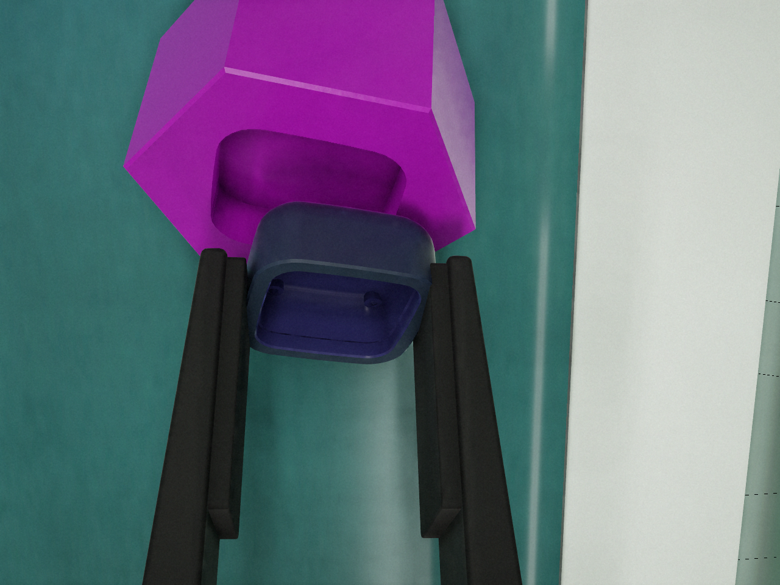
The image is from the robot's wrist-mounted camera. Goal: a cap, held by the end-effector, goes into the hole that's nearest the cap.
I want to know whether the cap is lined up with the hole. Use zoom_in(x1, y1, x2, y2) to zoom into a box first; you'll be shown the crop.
zoom_in(140, 70, 530, 460)
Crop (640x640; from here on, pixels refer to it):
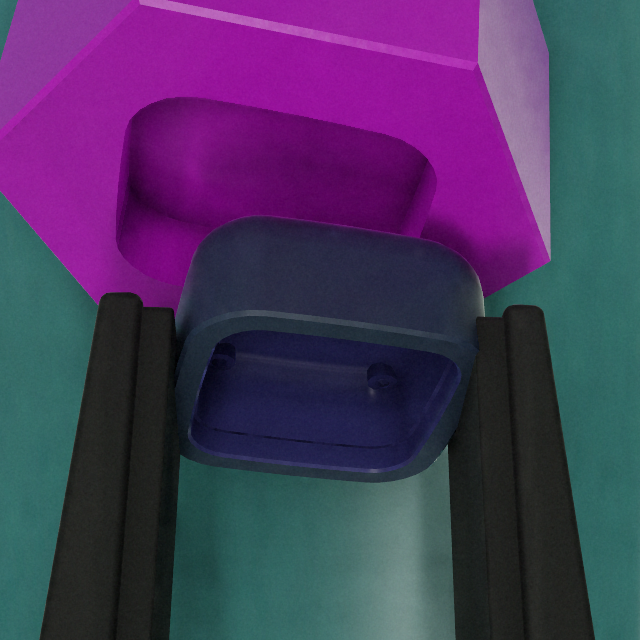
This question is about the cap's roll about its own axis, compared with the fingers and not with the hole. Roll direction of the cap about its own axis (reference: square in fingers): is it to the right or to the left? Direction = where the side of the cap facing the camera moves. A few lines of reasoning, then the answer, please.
Across its leading end, its midline runs from x=200, y=273 to x=437, y=305
Square in the fingers, that would run from x=199, y=285 to x=440, y=293
So it's rolled about 10° to the right
Answer: Right
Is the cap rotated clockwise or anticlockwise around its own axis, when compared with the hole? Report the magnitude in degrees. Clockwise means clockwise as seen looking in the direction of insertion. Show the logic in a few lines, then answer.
Across its leading end, its midline runs from x=200, y=273 to x=437, y=305
Matched to the hole, that would run from x=199, y=277 to x=438, y=302
So it's rolled about 3° clockwise
Answer: 3 degrees clockwise
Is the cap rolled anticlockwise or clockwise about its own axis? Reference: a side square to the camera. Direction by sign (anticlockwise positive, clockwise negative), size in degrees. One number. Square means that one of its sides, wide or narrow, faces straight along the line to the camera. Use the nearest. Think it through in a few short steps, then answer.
Across its leading end, its midline runs from x=200, y=273 to x=437, y=305
Square to the camera, that would run from x=199, y=289 to x=441, y=290
So it's rolled about 12° clockwise
Answer: -12
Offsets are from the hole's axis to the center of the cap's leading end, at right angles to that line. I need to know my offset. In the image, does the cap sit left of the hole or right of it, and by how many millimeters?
Right of it, 6.4 mm
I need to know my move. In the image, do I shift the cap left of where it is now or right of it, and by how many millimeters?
Left of it, 6.4 mm
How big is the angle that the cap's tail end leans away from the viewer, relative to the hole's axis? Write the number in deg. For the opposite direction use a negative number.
-1
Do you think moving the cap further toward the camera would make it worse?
No
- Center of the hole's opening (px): x=270, y=215
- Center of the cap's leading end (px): x=321, y=289
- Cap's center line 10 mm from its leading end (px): x=320, y=365
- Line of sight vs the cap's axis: 54 degrees
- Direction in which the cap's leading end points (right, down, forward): [-0.03, -0.84, 0.54]
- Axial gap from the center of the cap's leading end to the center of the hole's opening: 2.9 mm
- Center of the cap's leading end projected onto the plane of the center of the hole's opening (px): x=323, y=268
